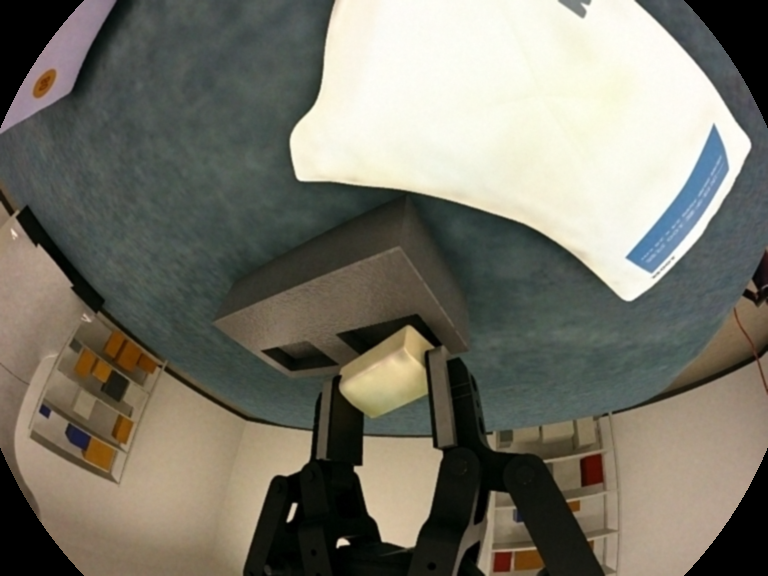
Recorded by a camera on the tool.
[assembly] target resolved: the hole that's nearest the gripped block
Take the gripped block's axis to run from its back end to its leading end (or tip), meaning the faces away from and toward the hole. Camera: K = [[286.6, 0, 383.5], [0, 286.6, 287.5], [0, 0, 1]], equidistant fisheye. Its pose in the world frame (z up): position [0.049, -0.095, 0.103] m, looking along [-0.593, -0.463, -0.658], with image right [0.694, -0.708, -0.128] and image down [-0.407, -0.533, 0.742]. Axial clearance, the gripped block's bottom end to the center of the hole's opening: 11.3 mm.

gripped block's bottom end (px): (392, 362)
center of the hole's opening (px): (388, 340)
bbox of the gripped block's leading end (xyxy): [342, 322, 446, 393]
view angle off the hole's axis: 59.1 deg
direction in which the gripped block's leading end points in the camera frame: [0.15, -0.50, 0.85]
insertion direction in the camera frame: [0.13, -0.74, 0.66]
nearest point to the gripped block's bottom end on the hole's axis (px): (385, 362)
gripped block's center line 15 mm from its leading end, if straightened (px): (388, 394)
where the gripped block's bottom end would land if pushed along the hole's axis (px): (395, 340)
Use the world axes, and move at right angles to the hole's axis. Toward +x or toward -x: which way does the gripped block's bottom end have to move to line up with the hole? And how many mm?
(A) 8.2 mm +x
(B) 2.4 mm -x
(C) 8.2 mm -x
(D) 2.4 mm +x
B
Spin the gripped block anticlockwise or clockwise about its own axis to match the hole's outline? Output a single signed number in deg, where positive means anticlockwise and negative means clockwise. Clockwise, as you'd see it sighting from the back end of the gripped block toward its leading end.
-15.9
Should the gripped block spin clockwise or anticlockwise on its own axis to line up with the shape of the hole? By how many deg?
clockwise, 15.9 deg
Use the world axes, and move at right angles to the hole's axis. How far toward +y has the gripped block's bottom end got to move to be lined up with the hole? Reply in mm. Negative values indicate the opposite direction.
1.6
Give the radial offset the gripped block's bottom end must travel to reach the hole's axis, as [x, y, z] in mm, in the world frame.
[-2.4, 1.6, 0.0]
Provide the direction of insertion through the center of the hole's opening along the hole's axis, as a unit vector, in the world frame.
[0.00, 0.00, -1.00]
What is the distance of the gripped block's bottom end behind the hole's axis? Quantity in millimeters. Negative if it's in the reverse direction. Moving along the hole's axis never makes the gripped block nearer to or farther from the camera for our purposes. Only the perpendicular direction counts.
-0.7
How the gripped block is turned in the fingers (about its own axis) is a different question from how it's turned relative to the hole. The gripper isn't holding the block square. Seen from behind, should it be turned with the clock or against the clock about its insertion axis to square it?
It should be turned with the clock.
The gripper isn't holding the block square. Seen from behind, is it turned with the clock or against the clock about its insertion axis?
It's turned against the clock.
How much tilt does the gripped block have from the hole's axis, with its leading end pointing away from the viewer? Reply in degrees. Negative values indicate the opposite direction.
17.7
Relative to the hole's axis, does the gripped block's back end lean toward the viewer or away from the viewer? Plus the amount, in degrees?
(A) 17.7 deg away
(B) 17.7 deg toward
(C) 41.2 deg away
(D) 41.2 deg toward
B
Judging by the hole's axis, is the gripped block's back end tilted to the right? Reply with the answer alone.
no
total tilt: 17.8 deg
